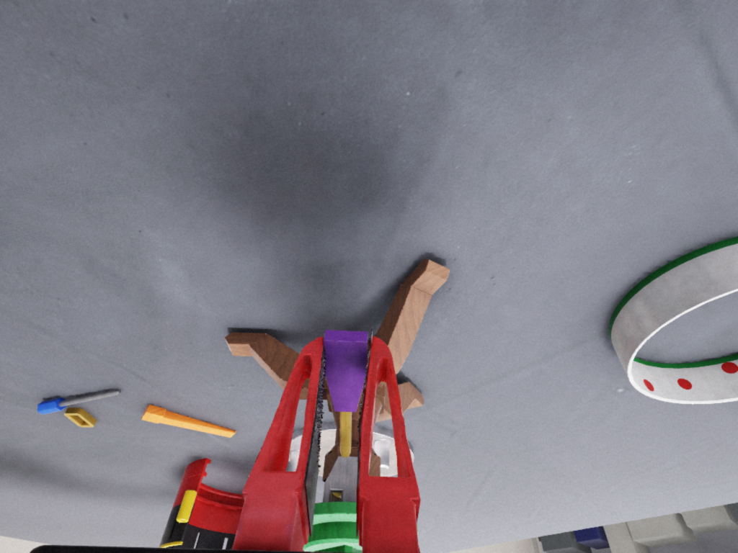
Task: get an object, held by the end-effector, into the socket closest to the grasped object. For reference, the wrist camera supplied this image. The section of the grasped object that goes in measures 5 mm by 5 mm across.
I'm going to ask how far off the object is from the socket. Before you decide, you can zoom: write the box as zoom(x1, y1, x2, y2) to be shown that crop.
zoom(280, 400, 420, 540)
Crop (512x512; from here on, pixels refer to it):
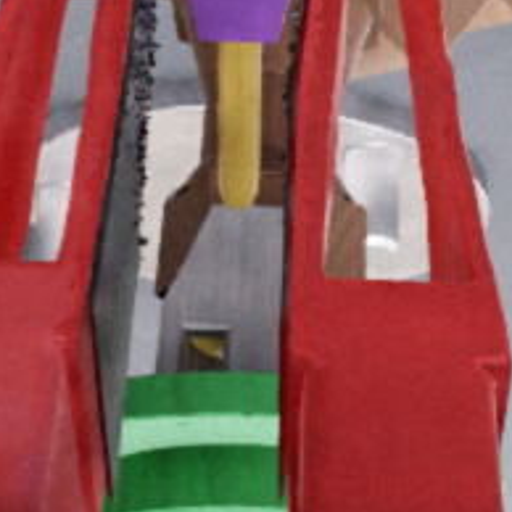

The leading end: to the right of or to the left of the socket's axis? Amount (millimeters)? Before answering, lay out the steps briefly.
Leading end at [239, 194], socket at [204, 350]
Gap along the axis ≈ 29.8 mm
Pushed straight in, it lands at [247, 277]
Its miss has a component of 52.1 px right
Scale that way ≈ 7.2 px/mm
Offset = 52.1 / 7.2 = 7.2 mm
Answer: 7.2 mm right

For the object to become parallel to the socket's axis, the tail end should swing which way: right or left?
left

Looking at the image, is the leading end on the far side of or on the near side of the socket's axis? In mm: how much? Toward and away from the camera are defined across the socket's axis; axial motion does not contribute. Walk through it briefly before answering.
Leading end at [239, 194], socket at [204, 350]
Gap along the axis ≈ 29.8 mm
Pushed straight in, it lands at [247, 277]
Its miss has a component of 63.5 px to the far side
Scale that way ≈ 7.58 px/mm
Offset = 63.5 / 7.58 = 8.4 mm
Answer: 8.4 mm to the far side

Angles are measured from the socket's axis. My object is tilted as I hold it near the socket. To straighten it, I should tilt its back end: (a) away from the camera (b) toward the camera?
b

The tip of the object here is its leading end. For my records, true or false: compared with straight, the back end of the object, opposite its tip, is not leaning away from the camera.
False
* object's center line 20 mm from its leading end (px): [239, 97]
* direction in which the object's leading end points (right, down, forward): [-0.03, 0.83, 0.56]
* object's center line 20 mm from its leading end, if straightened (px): [233, 127]
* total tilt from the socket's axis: 11°
